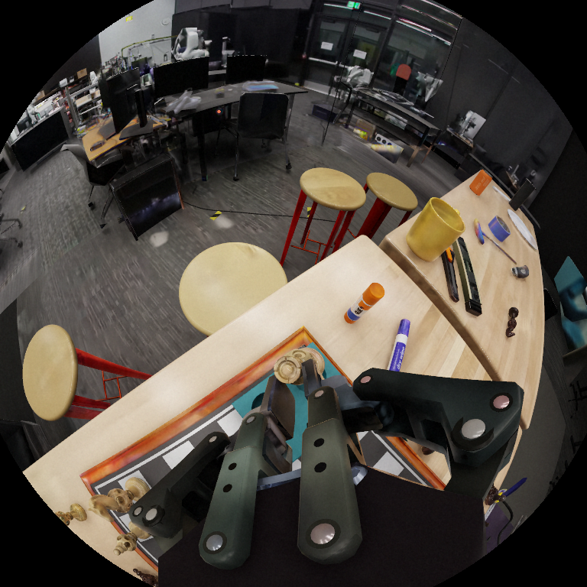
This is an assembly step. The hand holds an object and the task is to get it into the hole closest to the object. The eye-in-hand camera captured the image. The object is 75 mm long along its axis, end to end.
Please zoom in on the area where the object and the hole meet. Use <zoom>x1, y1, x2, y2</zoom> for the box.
<zoom>270, 300, 430, 460</zoom>
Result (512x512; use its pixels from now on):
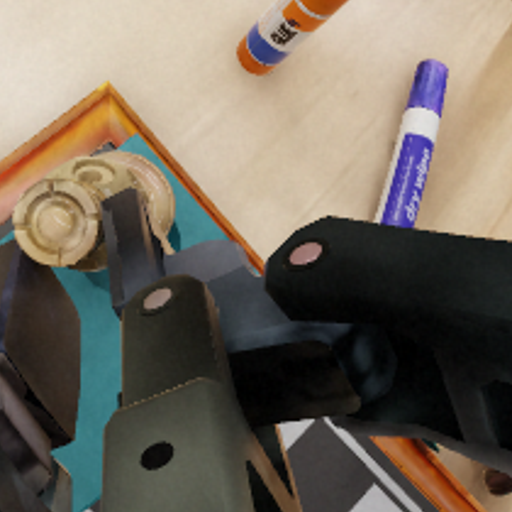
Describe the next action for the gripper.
Tilt the object's back end 21° to the right and 11° toward the top of the picture, pivoting on its leading end. Shift the object 7 mm to the right and 7 mm toward the bottom of the picture. Then guide it straight in.
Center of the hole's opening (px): (128, 242)
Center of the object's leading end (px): (119, 206)
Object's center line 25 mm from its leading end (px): (103, 209)
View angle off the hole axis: 15°
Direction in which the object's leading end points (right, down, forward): [0.21, 0.28, 0.94]
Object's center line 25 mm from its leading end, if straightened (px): (143, 188)
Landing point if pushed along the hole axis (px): (103, 218)
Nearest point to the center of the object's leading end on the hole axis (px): (147, 232)
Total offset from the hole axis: 10 mm
